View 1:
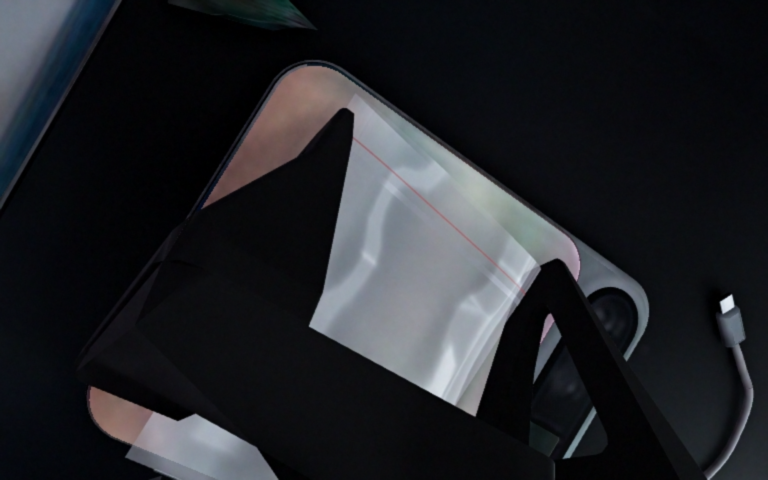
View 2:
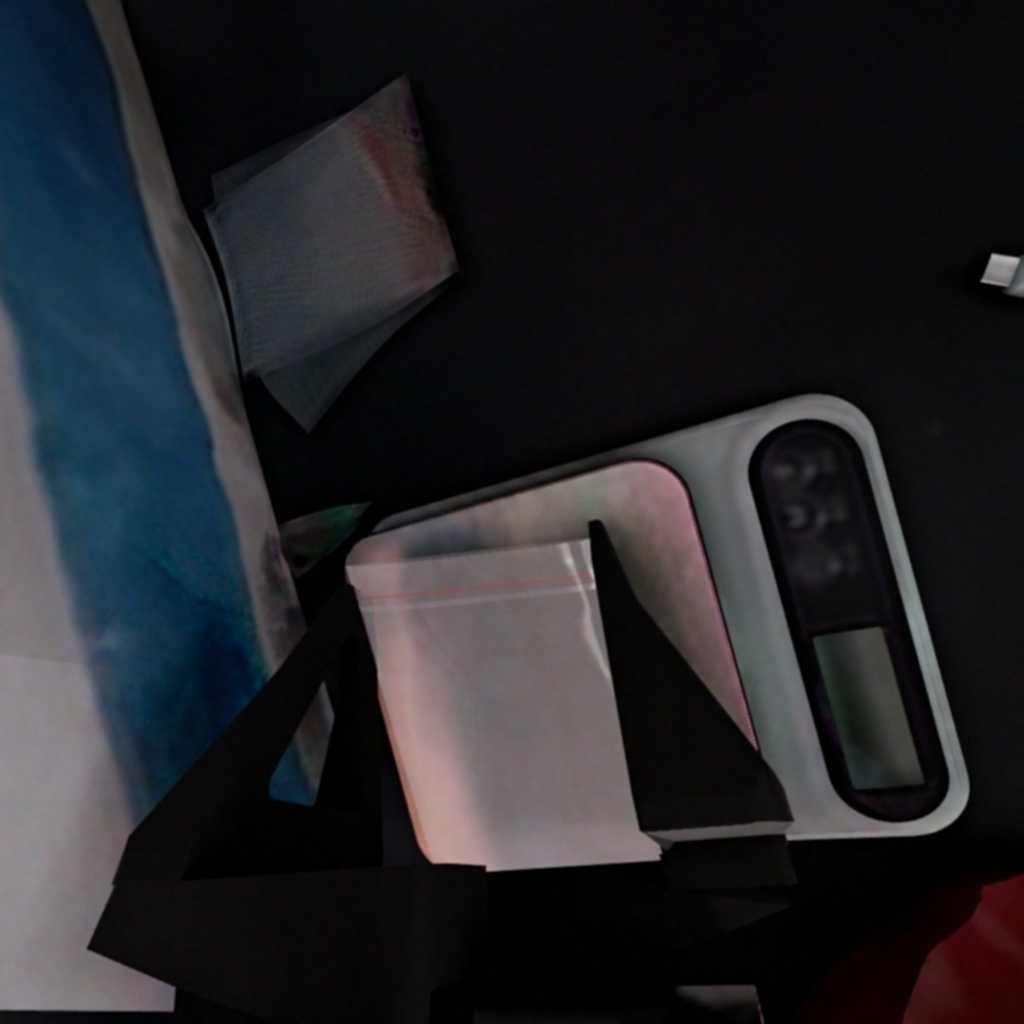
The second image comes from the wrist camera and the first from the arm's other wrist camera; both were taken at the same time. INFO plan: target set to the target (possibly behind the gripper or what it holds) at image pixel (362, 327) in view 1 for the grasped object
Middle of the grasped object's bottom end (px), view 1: [356, 345]
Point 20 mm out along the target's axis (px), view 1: [378, 347]
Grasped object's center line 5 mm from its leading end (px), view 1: [361, 352]
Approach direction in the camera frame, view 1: [-0.27, -0.13, 0.96]
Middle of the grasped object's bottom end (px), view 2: [511, 721]
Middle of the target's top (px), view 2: [535, 688]
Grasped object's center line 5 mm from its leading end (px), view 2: [507, 730]
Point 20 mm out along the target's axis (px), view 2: [517, 716]
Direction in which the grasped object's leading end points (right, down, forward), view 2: [0.23, -0.11, 0.97]
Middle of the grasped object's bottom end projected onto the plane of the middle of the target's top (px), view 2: [526, 698]
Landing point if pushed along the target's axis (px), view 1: [346, 329]
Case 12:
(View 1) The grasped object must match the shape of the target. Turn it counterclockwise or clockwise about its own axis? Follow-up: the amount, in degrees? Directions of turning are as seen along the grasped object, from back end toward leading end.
1 degree counterclockwise
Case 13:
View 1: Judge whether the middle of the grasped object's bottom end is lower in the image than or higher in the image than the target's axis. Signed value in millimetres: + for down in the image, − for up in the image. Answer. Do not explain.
0
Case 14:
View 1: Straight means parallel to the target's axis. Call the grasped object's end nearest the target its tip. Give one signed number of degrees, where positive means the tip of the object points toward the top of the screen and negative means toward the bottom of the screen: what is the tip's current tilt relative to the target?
4
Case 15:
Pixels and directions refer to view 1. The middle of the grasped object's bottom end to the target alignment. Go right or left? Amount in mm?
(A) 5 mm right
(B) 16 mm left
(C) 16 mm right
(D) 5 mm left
A
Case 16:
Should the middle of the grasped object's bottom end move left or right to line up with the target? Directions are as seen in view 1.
Right
